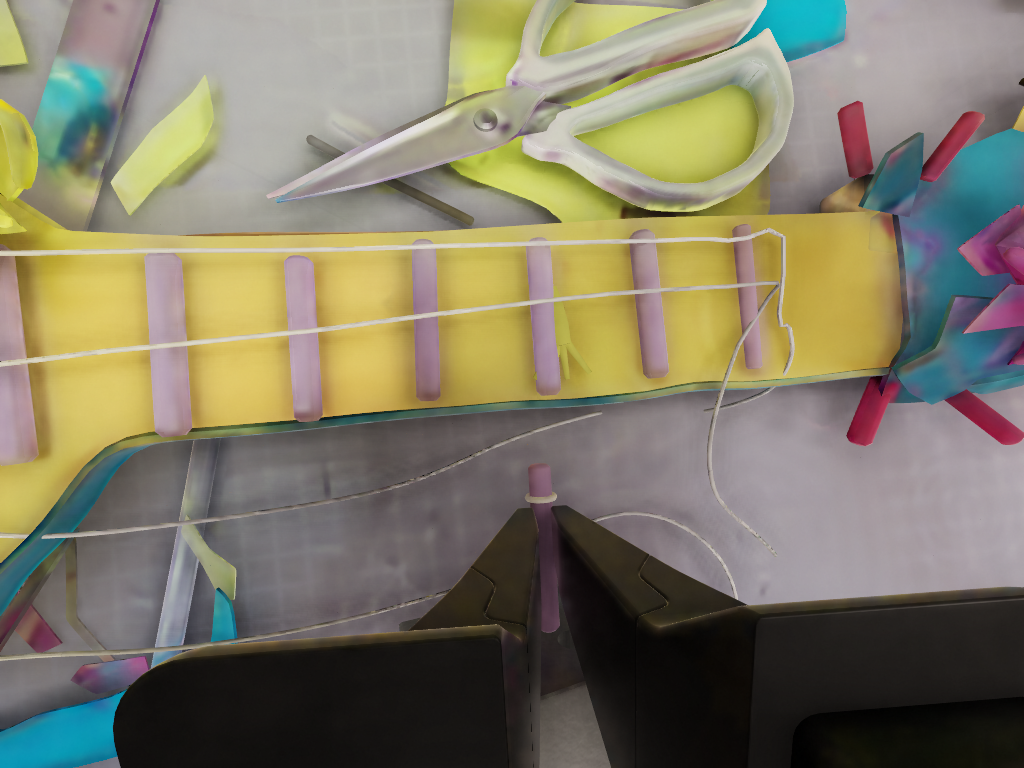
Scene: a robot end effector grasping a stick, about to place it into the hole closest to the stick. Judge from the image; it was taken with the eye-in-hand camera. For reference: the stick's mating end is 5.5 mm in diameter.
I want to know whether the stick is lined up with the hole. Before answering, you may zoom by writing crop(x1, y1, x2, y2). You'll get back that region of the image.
crop(450, 490, 650, 690)
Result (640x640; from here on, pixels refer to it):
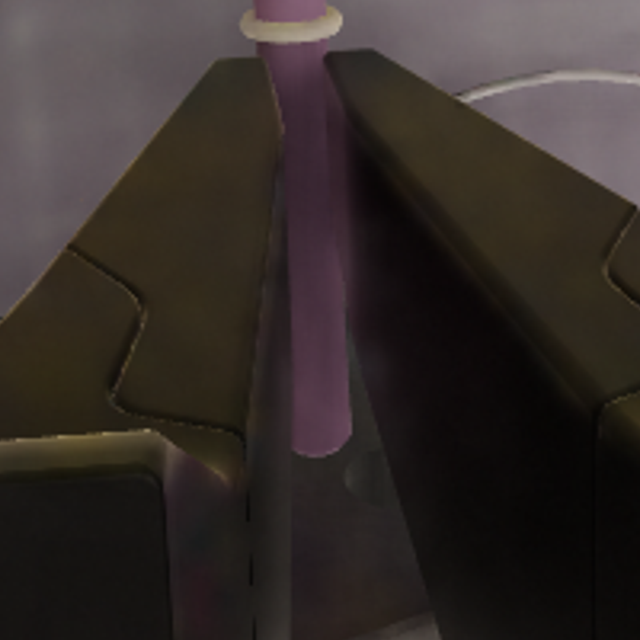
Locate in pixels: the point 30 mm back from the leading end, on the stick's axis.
(292, 47)
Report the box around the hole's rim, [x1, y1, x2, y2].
[343, 447, 454, 510]
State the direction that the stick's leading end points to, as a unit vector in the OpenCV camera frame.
[0.06, 1.00, -0.02]
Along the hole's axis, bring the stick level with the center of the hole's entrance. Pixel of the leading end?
(318, 496)
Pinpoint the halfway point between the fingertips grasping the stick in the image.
(285, 122)
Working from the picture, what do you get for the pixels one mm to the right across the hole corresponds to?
12.9
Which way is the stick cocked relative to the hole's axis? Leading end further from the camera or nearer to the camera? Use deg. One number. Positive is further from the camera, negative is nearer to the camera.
+1
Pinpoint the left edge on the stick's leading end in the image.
(279, 442)
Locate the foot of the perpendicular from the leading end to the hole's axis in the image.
(395, 423)
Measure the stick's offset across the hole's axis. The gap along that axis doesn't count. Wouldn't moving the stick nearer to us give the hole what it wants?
No
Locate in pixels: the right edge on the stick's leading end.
(352, 441)
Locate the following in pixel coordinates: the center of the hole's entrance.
(398, 477)
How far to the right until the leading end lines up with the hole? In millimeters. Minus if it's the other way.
+6.2
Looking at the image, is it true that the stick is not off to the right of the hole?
Yes
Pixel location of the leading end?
(315, 441)
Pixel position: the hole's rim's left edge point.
(343, 477)
